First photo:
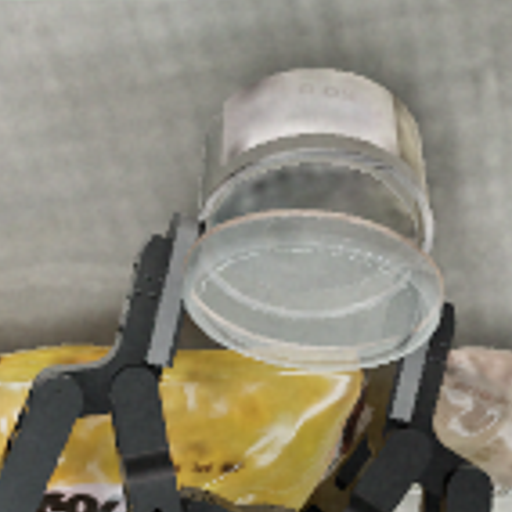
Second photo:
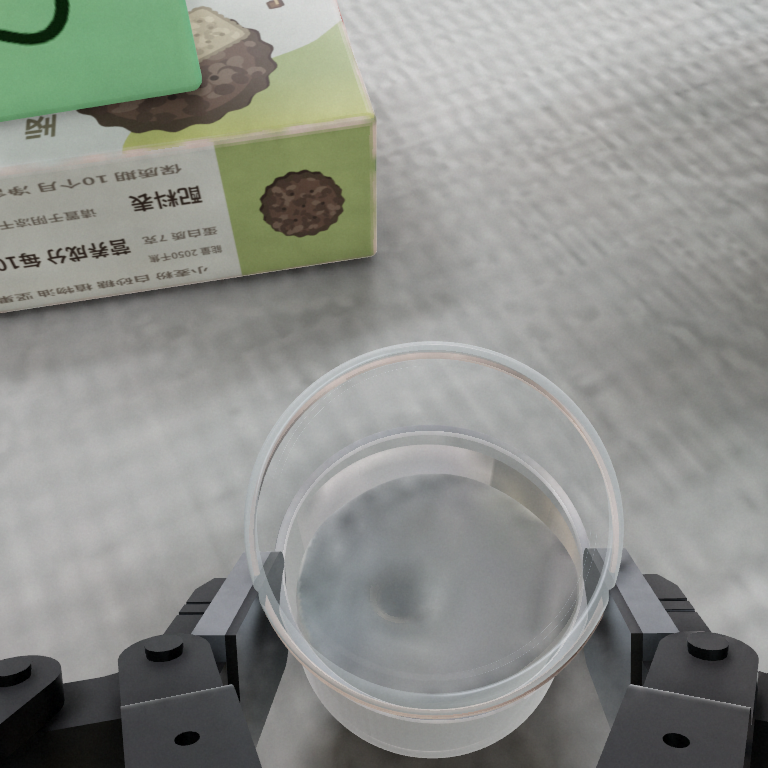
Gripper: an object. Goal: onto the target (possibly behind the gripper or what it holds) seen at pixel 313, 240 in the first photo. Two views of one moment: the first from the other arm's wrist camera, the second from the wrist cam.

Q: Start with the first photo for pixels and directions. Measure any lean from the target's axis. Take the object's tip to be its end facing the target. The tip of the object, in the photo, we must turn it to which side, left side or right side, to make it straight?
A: left
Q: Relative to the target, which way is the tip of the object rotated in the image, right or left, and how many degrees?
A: Right, 7 degrees
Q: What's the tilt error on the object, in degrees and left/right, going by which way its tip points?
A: 7° right
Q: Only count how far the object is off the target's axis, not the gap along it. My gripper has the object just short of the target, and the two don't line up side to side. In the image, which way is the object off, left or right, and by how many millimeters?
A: Left, 1 mm
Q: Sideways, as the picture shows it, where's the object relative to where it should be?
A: Too far left
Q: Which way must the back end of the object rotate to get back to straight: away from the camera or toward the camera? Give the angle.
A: Toward the camera, 11°
